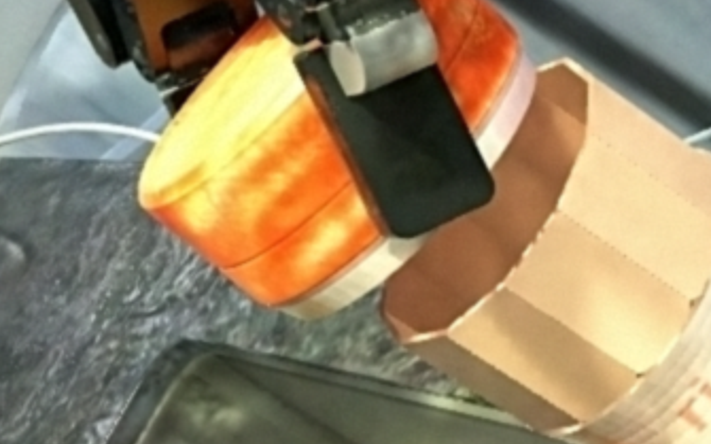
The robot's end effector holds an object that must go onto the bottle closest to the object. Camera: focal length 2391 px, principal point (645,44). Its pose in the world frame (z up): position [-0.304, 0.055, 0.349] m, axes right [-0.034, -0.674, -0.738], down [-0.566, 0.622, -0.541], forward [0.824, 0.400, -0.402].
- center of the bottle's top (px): (484,197)
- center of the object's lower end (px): (412,187)
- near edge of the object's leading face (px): (455,213)
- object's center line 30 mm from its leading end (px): (300,83)
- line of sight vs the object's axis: 74.7°
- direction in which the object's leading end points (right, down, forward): [0.68, 0.67, 0.29]
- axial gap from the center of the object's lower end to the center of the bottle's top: 13 mm
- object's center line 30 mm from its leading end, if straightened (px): (288,104)
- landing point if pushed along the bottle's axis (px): (464,221)
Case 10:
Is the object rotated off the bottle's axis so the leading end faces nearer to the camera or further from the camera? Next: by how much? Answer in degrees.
nearer, 5.7°
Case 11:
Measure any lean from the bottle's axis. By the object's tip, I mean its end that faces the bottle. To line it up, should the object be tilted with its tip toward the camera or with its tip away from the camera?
Tilt it 5.7° with its tip away from the camera.
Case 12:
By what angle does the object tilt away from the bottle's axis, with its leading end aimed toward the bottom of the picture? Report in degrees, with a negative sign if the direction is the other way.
8.9
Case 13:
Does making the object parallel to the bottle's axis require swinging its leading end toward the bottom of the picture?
no
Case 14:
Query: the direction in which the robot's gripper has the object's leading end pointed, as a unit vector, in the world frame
[-0.16, 0.08, -0.98]
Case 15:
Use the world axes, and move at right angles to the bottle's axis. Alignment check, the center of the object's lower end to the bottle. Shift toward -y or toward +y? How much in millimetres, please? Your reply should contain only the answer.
-y, 6 mm
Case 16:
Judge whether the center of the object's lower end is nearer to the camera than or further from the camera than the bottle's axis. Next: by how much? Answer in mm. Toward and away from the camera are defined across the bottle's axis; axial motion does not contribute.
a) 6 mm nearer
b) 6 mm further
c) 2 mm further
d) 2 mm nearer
c
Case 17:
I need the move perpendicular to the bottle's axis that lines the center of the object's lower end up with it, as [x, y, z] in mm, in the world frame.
[1.6, -6.2, 0.0]
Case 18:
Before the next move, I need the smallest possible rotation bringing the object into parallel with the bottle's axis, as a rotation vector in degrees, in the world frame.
[-5, -10, 0]
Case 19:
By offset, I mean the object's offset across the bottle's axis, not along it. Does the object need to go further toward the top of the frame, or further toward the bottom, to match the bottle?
Further toward the top
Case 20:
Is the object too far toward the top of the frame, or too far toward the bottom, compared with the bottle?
Too far toward the bottom
